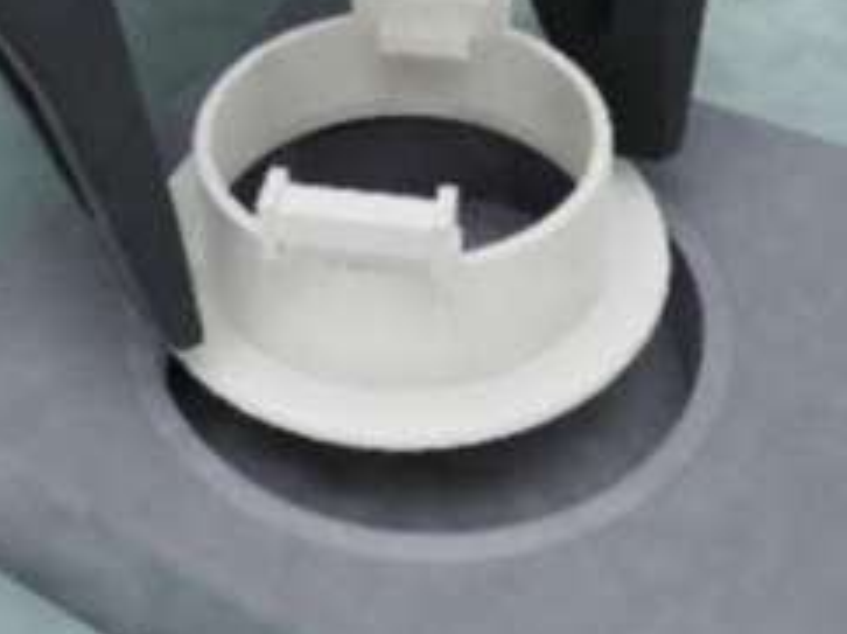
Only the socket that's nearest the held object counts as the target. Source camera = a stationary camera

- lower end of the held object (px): (402, 242)
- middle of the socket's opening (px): (424, 294)
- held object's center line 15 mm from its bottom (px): (400, 145)
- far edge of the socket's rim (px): (425, 121)
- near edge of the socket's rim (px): (422, 534)
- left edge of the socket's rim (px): (155, 288)
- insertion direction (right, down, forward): [0.04, 0.76, 0.65]
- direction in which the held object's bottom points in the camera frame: [0.05, 0.77, 0.64]
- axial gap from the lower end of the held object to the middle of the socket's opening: 3.0 mm
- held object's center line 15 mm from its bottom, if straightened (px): (402, 146)
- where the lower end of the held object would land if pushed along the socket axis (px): (402, 260)
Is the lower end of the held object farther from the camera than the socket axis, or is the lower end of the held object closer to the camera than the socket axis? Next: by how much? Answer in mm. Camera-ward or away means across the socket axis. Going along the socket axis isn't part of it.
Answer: 5.6 mm farther
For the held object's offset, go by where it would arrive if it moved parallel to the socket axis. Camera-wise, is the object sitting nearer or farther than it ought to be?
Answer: farther
